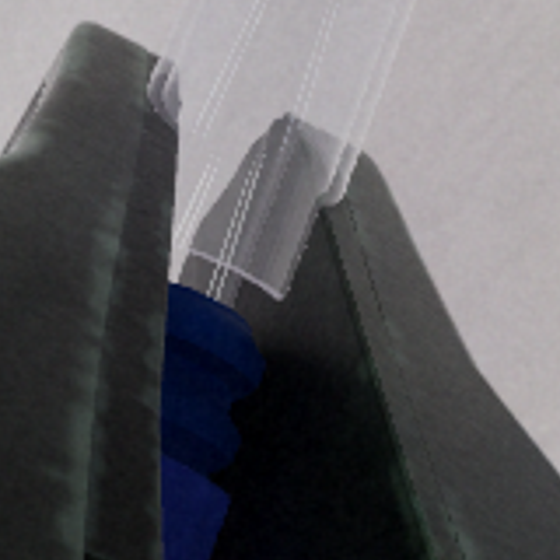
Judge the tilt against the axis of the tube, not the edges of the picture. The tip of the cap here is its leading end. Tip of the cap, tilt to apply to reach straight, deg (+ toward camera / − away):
6°
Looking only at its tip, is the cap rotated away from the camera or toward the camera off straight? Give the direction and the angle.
Away from the camera, 6°
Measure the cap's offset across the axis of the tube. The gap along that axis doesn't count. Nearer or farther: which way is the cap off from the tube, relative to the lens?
Nearer
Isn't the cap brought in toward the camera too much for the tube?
Yes
